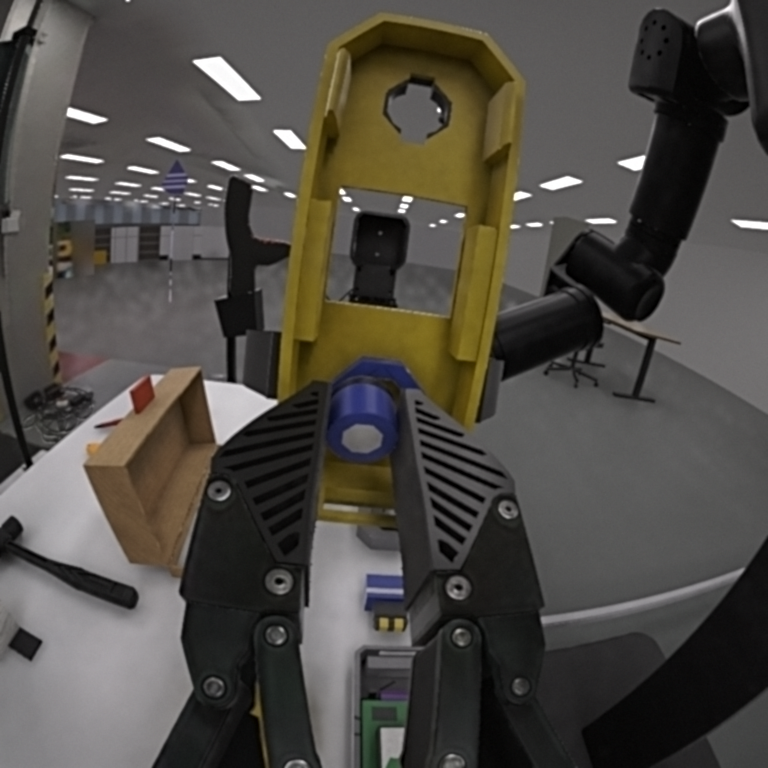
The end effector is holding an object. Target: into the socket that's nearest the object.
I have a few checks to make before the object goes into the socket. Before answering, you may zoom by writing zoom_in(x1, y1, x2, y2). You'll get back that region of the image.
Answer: zoom_in(280, 280, 440, 440)
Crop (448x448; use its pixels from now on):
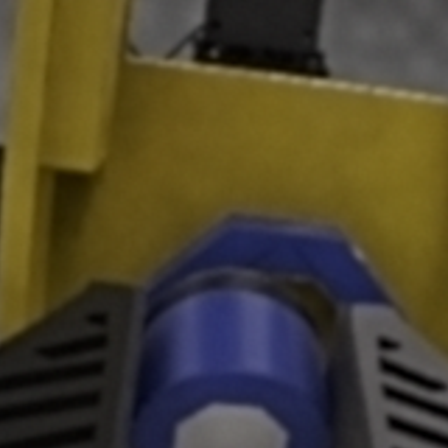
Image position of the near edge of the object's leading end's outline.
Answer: [219, 264]
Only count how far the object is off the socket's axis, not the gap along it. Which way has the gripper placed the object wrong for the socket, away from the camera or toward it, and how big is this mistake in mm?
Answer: Toward the camera, 8.2 mm.
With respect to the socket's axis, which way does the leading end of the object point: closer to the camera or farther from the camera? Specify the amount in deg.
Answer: 20 degrees closer
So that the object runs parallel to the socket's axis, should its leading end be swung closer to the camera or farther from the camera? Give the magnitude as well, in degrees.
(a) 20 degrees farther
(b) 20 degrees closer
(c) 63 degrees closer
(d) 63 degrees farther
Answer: a
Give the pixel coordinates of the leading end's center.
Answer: [228, 333]
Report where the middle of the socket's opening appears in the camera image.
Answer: [268, 361]
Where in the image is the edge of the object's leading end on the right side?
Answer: [313, 326]
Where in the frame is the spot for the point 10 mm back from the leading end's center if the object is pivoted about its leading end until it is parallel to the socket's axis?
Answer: [229, 361]
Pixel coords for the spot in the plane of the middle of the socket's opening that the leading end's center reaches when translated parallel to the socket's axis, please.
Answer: [227, 307]
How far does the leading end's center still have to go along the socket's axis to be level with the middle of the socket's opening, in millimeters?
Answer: 10.3 mm
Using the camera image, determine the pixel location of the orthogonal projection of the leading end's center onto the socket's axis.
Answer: [273, 390]
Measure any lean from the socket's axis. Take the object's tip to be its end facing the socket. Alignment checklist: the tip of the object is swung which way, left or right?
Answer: right
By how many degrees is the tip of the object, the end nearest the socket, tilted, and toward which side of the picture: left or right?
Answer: 2° to the right
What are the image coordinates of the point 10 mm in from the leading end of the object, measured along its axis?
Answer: [229, 387]
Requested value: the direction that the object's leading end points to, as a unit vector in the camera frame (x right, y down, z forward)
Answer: [-0.05, -0.60, 0.80]
